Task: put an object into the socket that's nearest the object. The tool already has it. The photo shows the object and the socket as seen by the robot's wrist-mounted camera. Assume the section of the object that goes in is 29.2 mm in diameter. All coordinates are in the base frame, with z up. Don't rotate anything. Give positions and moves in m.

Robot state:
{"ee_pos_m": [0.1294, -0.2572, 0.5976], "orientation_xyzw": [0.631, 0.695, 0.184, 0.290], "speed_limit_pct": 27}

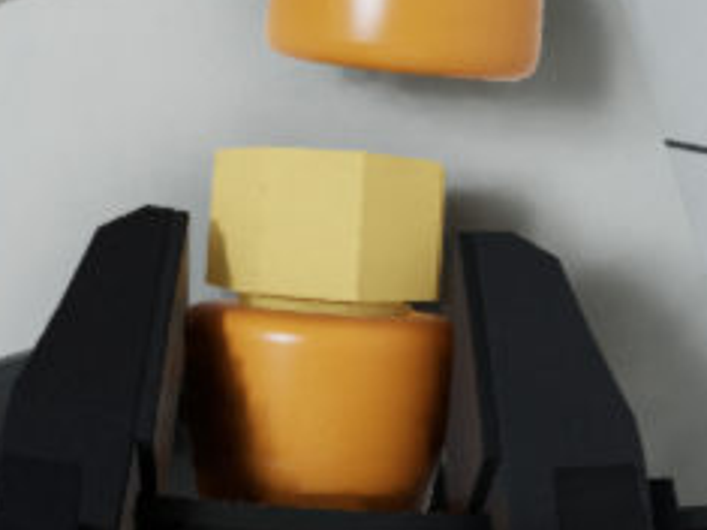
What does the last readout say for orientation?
[0.631, 0.695, 0.184, 0.290]
